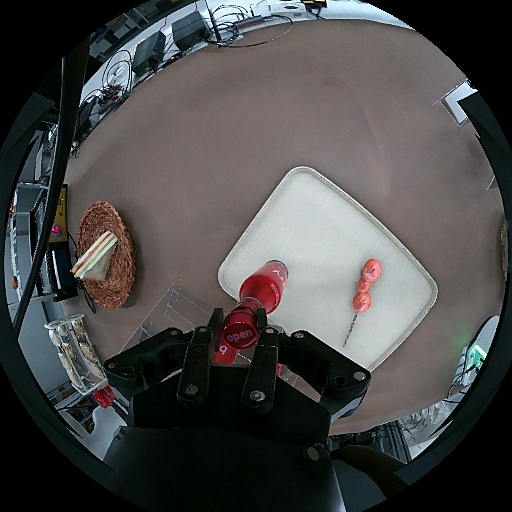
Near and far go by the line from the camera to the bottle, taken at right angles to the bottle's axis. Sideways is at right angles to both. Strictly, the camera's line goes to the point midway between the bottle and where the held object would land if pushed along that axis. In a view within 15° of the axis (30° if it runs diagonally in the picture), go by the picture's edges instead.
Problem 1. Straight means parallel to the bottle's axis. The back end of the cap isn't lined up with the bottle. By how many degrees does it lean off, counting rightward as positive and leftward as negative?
+14°
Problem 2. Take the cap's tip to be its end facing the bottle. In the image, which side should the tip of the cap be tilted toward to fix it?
Right
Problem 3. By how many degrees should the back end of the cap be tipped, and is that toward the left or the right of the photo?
14°, toward the left.
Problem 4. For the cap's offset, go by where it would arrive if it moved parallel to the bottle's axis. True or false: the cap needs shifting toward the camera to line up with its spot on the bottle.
True
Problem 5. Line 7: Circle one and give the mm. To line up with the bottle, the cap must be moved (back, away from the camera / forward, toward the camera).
Forward, toward the camera, 5 mm
